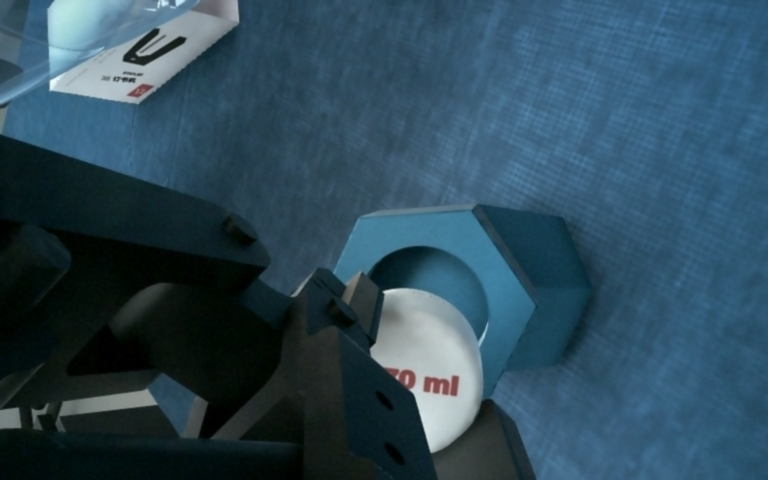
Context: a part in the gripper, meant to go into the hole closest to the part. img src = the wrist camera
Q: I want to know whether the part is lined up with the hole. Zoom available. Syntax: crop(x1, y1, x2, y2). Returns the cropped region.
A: crop(250, 160, 530, 440)
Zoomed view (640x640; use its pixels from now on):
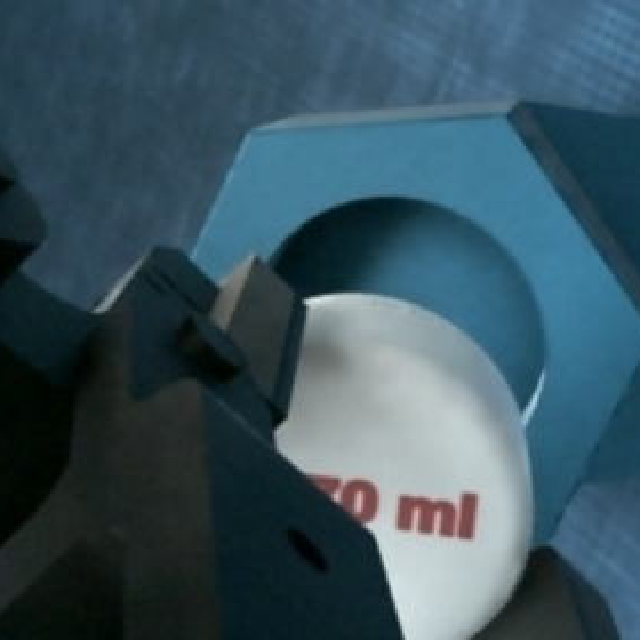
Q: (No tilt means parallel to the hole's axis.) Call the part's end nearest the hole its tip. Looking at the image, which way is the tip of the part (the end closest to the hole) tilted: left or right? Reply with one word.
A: left
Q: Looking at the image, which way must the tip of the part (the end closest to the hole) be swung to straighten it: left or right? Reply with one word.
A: right
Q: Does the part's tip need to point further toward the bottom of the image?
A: Yes
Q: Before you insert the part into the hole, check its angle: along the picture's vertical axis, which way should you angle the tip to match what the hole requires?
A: Down
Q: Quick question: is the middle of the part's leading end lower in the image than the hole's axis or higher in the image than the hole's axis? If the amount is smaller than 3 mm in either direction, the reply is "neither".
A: lower
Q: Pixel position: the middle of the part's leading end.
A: (362, 446)
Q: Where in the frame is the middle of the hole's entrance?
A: (393, 346)
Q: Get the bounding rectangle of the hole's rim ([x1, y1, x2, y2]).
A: [245, 196, 544, 493]
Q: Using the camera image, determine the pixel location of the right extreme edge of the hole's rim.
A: (547, 351)
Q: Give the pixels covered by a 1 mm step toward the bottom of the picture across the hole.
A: 8.5
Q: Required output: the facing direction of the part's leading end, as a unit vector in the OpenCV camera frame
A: [0.09, -0.23, 0.97]
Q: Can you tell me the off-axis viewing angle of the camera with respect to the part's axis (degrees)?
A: 23.0 degrees
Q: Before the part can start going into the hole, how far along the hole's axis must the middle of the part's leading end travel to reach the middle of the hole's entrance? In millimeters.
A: Can't tell exactly from nearly end-on: probably 10 to 29 mm. A side view would settle it.
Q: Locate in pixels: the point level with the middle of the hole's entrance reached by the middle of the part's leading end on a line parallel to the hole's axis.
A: (395, 384)
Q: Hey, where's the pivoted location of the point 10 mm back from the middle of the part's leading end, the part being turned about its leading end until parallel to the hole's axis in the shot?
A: (346, 475)
